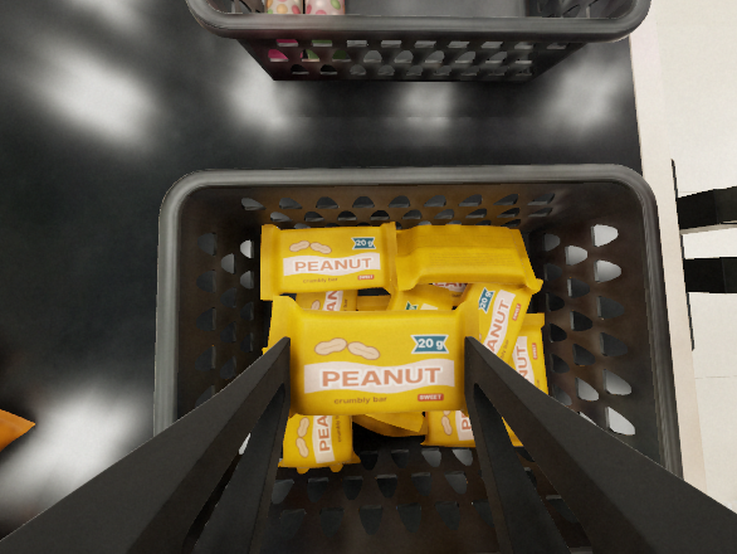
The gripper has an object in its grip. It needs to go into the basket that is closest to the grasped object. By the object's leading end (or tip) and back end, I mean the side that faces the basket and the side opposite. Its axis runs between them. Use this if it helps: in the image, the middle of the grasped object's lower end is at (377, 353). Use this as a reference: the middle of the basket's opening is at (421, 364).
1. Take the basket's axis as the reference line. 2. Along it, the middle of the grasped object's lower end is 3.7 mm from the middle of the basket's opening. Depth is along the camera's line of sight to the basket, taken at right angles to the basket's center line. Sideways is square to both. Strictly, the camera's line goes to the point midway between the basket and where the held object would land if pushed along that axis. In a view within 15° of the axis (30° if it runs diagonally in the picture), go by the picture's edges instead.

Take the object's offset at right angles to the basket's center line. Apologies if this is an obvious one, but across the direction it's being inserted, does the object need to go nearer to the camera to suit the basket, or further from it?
further
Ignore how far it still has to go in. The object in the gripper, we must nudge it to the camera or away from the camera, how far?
Away from the camera, 11.8 mm.
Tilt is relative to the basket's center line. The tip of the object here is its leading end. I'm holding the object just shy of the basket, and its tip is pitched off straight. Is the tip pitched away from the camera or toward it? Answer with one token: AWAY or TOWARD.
TOWARD
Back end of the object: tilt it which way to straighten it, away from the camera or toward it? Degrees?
Toward the camera, 6°
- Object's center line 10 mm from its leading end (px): (379, 365)
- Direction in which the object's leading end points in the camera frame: [-0.05, -0.04, 1.00]
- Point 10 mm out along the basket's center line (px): (427, 373)
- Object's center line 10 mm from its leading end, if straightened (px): (378, 361)
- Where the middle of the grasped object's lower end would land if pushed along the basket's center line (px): (376, 351)
